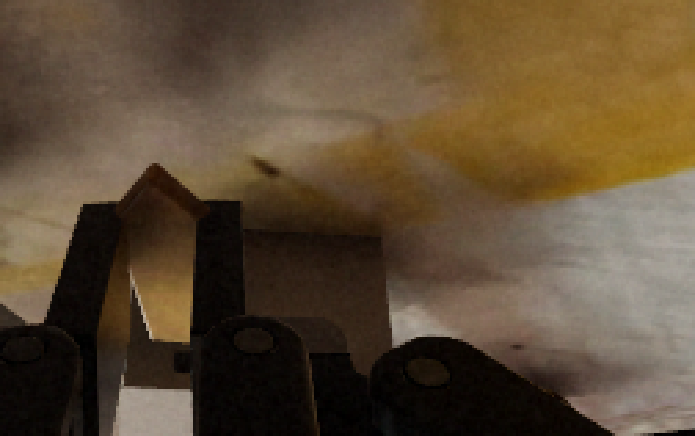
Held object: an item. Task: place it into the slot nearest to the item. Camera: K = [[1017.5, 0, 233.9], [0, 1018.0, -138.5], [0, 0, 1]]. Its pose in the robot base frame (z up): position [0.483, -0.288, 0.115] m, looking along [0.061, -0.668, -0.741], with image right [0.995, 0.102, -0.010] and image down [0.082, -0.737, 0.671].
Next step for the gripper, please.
Swing the item's rear end 6° right and 8° to the far side, pivoting on its leading end. Turn it 5° counterclockwise, as seen from its rear end. Move the item 5.8 mm right and 1.2 mm to the far side. Then slide it straight in.

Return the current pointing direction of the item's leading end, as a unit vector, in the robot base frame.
[0.12, -0.98, -0.12]

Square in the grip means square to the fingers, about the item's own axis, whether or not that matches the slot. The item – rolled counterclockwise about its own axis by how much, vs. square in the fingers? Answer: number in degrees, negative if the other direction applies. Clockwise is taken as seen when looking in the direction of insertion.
-6

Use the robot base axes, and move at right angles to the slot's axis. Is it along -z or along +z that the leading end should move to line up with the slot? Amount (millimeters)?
-z, 0.3 mm

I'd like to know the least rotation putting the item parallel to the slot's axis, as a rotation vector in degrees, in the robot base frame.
[-7, 0, -7]
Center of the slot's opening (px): [209, 363]
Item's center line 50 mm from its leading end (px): [165, 238]
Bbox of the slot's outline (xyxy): [172, 351, 245, 375]
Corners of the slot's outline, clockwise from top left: [173, 351], [245, 354], [245, 375], [172, 372]
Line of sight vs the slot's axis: 22°
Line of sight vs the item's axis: 16°
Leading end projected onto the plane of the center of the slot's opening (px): [180, 363]
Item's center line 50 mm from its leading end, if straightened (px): [206, 203]
